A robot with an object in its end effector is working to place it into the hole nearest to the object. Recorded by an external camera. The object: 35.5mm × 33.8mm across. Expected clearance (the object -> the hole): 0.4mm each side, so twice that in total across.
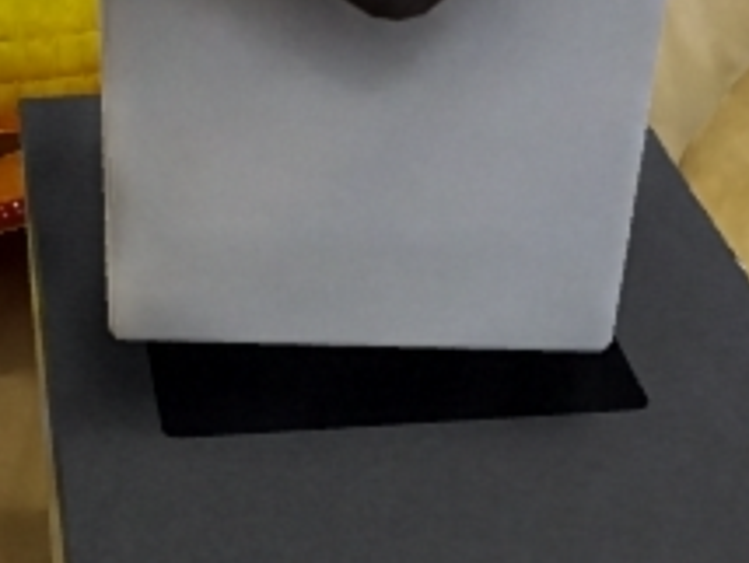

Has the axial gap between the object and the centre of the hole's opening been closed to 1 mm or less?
no
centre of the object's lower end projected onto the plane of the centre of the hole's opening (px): [351, 316]
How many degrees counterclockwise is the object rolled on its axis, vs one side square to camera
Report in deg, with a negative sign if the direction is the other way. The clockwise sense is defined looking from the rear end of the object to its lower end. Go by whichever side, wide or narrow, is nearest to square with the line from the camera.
3
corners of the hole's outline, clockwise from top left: [124, 224], [544, 203], [653, 409], [163, 439]
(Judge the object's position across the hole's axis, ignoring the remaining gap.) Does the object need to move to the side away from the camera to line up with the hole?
Yes
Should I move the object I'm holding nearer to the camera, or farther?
I should move it farther.
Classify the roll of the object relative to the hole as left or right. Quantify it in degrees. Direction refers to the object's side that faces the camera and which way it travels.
left, 8 deg
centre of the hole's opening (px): [371, 310]
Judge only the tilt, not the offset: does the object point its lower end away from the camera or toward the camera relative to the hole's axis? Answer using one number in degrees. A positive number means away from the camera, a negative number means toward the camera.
0
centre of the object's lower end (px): [354, 242]
